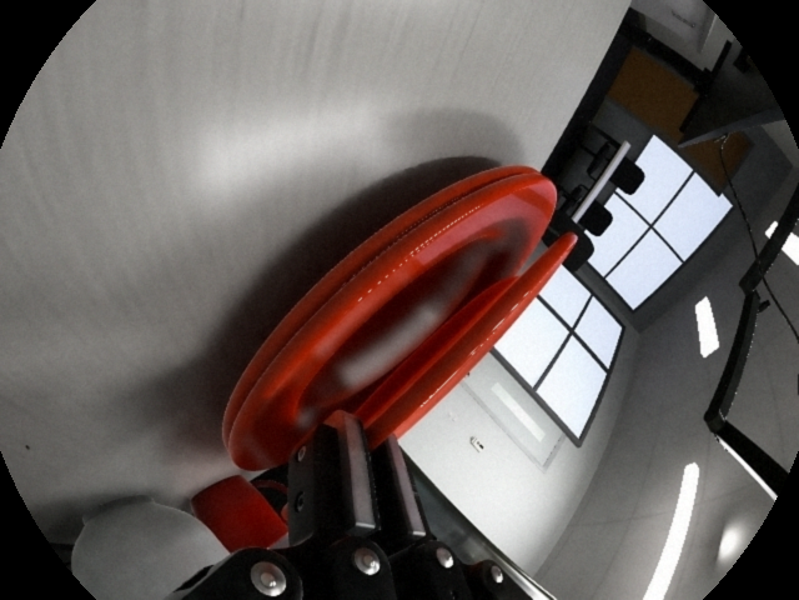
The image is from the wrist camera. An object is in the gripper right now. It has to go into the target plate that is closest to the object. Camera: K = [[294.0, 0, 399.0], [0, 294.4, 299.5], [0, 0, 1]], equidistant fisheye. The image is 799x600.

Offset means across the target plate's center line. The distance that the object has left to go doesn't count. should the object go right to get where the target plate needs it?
yes

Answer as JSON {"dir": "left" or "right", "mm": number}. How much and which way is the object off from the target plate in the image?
{"dir": "left", "mm": 6.2}

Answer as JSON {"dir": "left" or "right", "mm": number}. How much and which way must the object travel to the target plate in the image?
{"dir": "right", "mm": 6.2}

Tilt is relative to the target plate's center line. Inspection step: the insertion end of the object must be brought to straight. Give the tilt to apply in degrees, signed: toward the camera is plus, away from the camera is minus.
2°

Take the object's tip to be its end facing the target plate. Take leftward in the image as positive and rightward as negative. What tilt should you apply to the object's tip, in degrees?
-3°

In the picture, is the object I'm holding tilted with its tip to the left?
Yes
